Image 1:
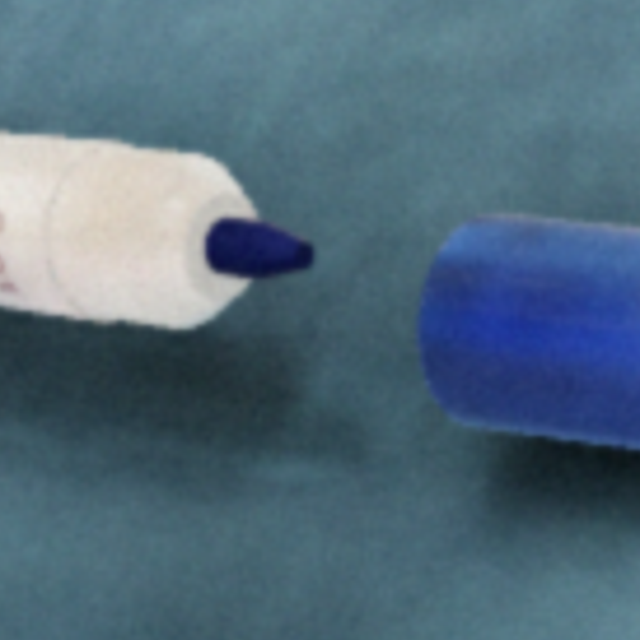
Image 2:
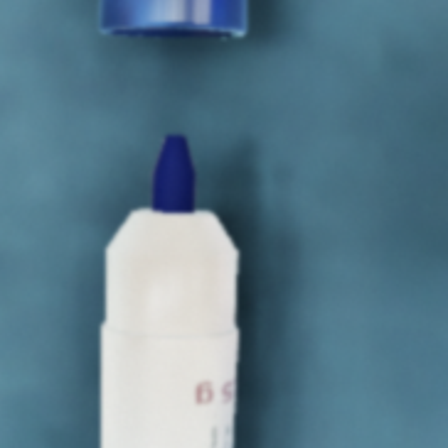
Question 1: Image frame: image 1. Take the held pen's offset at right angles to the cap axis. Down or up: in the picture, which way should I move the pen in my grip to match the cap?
down

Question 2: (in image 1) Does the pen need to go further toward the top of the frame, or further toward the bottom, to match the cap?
Further toward the bottom

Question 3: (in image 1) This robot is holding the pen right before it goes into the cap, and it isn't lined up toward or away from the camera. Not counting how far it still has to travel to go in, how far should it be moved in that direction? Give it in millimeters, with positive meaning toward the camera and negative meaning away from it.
-6.7 mm
